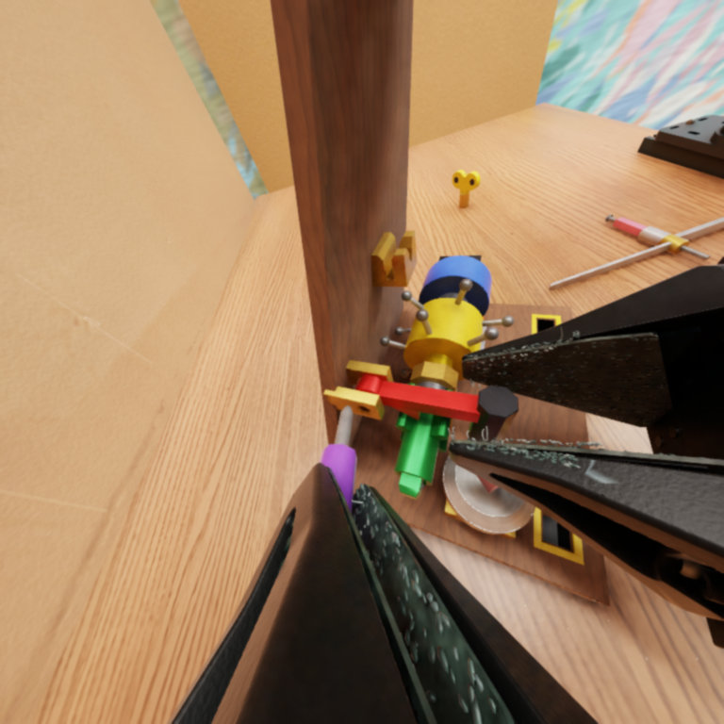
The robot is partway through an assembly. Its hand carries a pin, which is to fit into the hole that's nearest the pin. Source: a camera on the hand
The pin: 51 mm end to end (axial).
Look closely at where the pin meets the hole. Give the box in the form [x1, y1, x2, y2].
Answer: [310, 370, 410, 470]
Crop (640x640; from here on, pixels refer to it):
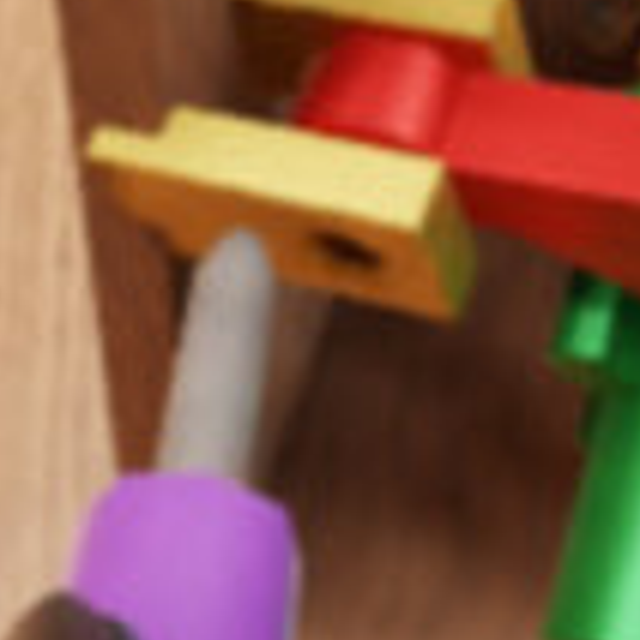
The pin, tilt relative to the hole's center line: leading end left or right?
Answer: Left
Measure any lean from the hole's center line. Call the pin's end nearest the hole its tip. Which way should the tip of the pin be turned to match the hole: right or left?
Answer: Right
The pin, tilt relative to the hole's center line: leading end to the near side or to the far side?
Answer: Far side
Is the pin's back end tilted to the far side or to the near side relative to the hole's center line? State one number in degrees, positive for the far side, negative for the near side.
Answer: -24.2
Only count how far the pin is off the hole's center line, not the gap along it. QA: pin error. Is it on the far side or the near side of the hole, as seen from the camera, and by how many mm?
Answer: Near side, 2.7 mm
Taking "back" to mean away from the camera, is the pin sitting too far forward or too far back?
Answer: too far forward
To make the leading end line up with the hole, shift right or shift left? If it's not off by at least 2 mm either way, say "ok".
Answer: Right
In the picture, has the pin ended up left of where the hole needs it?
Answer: Yes
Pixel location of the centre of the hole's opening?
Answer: (341, 256)
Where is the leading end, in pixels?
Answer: (243, 240)
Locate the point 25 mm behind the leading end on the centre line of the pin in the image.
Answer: (190, 536)
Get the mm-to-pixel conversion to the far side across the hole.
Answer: 4.6
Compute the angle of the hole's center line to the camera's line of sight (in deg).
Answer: 69.7 degrees
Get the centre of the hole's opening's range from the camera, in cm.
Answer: 12.2 cm
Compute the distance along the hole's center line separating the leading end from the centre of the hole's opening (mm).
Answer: 2.7 mm
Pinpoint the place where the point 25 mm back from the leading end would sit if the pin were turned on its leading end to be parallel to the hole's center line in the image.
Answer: (104, 574)
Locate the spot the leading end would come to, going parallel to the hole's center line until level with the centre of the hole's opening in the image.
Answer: (256, 209)
